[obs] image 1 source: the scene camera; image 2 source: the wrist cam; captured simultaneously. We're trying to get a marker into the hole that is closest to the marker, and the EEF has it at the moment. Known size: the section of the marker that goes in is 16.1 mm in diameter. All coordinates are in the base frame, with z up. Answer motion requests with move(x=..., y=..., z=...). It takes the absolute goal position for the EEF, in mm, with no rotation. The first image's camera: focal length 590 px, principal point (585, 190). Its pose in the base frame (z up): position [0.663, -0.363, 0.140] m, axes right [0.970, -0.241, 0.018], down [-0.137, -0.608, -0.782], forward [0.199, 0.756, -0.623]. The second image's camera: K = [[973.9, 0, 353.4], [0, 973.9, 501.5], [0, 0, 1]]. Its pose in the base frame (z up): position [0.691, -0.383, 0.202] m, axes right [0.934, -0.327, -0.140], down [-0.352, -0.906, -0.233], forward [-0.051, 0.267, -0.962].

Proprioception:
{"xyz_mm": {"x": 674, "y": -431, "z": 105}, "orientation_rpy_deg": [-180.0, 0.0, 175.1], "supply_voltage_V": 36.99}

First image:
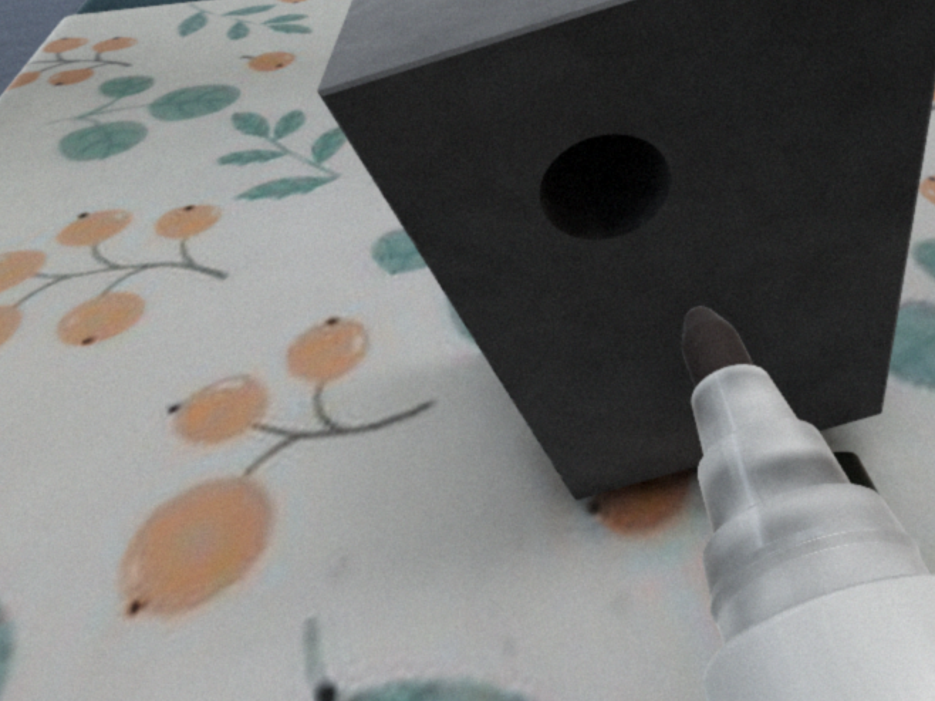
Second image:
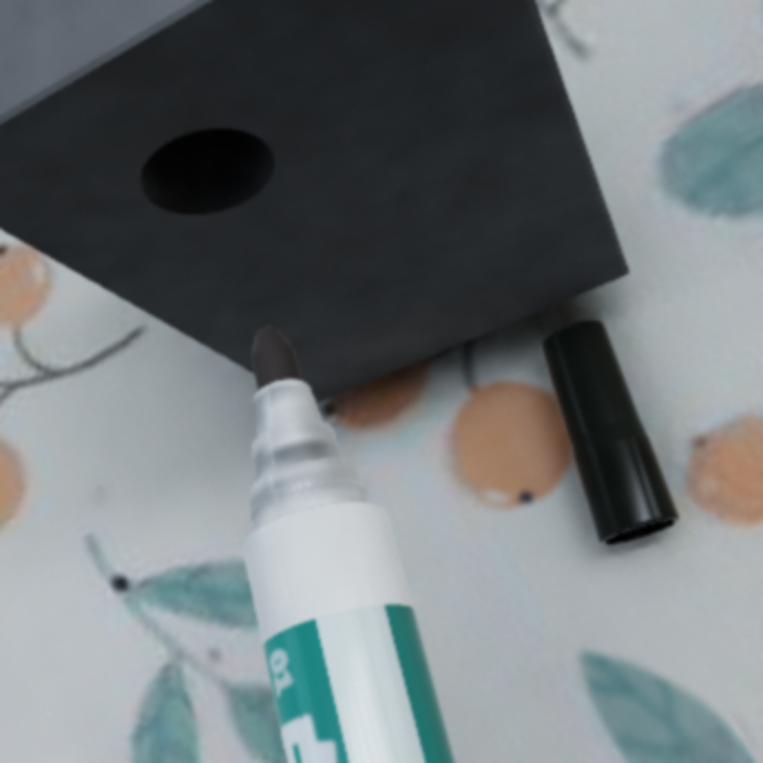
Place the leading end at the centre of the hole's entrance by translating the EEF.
move(x=673, y=-404, z=99)
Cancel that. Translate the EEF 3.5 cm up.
move(x=674, y=-431, z=140)
